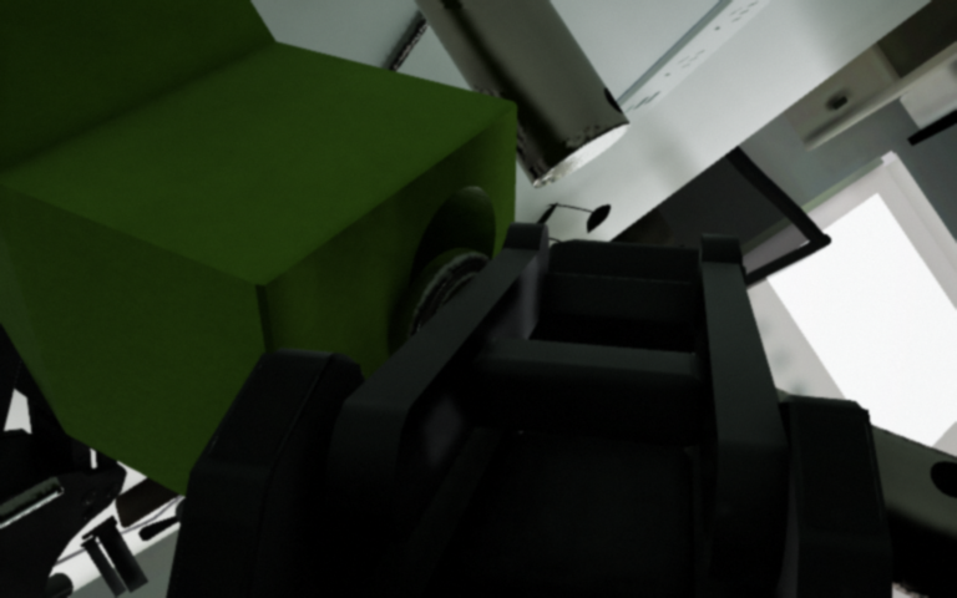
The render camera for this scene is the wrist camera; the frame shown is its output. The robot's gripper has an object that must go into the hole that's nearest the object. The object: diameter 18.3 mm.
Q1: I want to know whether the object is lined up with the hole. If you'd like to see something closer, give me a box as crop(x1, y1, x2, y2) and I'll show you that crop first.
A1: crop(150, 40, 620, 510)
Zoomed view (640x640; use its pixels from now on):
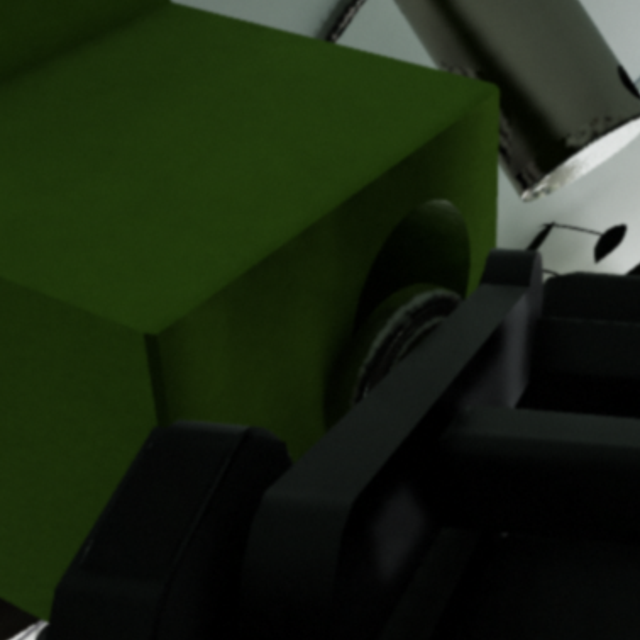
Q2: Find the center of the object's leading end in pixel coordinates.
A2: [391, 379]
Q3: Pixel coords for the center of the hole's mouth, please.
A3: [414, 305]
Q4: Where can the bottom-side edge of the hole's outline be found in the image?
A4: [377, 408]
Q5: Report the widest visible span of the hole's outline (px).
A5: 218 px
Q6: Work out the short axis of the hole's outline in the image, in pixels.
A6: 101 px
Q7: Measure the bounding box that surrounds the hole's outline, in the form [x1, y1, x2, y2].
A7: [351, 200, 470, 409]
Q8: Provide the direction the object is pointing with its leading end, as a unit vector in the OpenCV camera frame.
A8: [-0.81, -0.32, 0.50]
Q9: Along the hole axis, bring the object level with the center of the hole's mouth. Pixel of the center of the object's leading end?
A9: [382, 375]
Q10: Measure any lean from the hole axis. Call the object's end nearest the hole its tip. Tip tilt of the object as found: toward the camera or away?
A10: As found, the tip is tilted 4.0° away from the camera.
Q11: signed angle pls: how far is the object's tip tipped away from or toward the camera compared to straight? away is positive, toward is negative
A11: +4.0°
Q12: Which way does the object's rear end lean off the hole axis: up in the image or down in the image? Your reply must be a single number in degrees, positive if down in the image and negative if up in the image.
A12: +1.9
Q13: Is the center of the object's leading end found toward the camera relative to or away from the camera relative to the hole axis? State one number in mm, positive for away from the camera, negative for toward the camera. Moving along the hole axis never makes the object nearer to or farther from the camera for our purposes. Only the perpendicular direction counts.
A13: -1.1
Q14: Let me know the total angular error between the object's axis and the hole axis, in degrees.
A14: 4.4 degrees
